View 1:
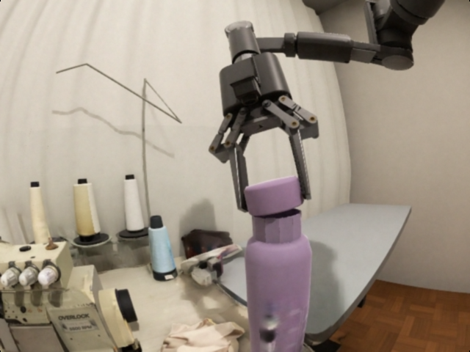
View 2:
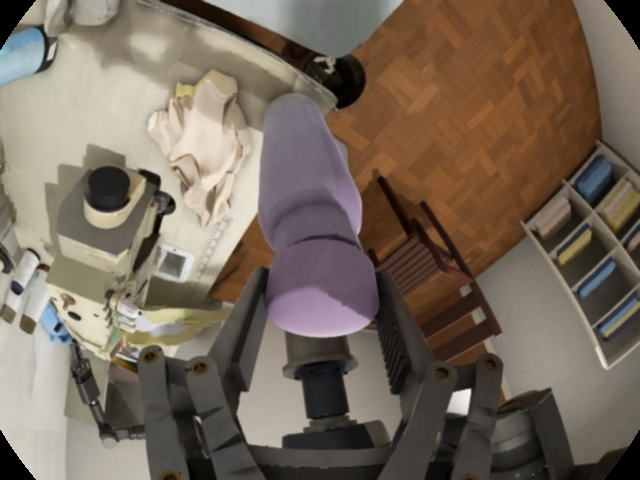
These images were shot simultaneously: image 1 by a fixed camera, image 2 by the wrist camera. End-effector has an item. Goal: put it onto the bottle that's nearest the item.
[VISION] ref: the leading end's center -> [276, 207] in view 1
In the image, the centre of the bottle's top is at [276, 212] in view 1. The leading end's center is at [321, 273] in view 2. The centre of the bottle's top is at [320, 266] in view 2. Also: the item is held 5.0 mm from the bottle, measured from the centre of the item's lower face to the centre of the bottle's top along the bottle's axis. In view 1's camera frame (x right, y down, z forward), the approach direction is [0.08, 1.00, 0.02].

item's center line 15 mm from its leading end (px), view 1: [273, 193]
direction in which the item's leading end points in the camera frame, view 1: [0.23, 0.97, -0.03]
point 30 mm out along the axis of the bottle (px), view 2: [329, 314]
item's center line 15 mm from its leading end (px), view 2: [321, 297]
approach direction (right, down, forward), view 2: [-0.15, -0.72, 0.68]
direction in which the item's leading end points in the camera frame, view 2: [0.01, -0.73, 0.68]
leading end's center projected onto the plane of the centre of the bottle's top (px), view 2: [320, 266]
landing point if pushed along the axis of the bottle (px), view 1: [276, 212]

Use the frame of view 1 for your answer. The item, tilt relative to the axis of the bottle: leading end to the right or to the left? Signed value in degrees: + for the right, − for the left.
9

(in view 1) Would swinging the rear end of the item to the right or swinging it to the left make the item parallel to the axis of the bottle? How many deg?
9° right
